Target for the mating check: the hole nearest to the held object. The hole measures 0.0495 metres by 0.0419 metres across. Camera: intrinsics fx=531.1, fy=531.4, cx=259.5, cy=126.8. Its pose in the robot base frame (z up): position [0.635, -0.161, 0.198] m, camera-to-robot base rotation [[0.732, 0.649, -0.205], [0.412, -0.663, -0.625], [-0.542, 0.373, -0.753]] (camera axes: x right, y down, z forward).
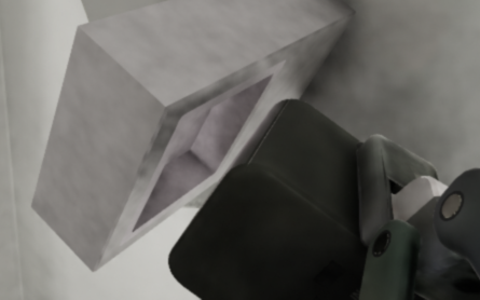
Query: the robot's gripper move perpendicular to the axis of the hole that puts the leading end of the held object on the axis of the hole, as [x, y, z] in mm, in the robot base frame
[0.0, -6.6, -6.8]
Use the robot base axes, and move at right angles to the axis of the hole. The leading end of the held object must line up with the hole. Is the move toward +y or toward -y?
-y
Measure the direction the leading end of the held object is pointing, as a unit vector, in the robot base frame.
[-0.97, 0.07, 0.23]
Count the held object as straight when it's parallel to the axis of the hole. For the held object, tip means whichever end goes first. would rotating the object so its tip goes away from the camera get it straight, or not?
yes
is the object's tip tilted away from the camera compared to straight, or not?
no
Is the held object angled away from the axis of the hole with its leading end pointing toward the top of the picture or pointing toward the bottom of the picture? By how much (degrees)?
7° down
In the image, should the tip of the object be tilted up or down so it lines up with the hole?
up
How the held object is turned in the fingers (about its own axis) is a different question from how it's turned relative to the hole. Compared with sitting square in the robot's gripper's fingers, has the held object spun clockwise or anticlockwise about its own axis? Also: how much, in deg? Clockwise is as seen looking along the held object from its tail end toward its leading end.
1° anticlockwise
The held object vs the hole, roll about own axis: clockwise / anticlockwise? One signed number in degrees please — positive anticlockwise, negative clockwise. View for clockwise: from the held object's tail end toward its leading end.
-8
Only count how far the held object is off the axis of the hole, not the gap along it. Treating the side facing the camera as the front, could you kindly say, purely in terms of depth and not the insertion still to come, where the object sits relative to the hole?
In front of it
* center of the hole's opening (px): [203, 152]
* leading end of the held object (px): [224, 173]
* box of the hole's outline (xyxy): [131, 72, 275, 233]
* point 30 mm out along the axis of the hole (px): [277, 221]
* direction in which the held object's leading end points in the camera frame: [-0.81, -0.59, -0.02]
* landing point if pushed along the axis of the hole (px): [196, 147]
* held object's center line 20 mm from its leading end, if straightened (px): [277, 222]
